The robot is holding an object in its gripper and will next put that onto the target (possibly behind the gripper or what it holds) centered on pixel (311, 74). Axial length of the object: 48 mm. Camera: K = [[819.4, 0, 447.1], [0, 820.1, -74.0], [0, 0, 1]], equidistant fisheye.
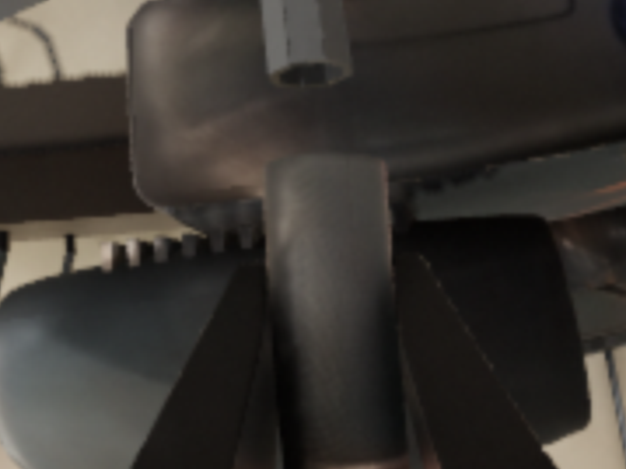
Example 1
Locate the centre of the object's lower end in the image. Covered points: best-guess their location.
[323, 167]

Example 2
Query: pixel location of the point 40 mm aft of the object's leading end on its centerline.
[345, 455]

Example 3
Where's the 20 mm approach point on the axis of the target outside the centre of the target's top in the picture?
[330, 208]

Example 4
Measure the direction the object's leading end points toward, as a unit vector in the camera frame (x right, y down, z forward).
[-0.10, -0.87, 0.48]

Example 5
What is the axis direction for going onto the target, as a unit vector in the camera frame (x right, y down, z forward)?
[-0.18, -0.87, 0.46]

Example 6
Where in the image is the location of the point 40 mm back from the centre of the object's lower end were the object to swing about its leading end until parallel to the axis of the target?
[371, 452]

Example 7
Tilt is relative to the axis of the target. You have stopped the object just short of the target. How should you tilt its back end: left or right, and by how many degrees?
Right, 4.9°

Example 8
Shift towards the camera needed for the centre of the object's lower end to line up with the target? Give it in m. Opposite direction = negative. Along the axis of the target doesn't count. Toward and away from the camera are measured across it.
-0.0019

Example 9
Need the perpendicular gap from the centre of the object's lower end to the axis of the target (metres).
0.0019 m
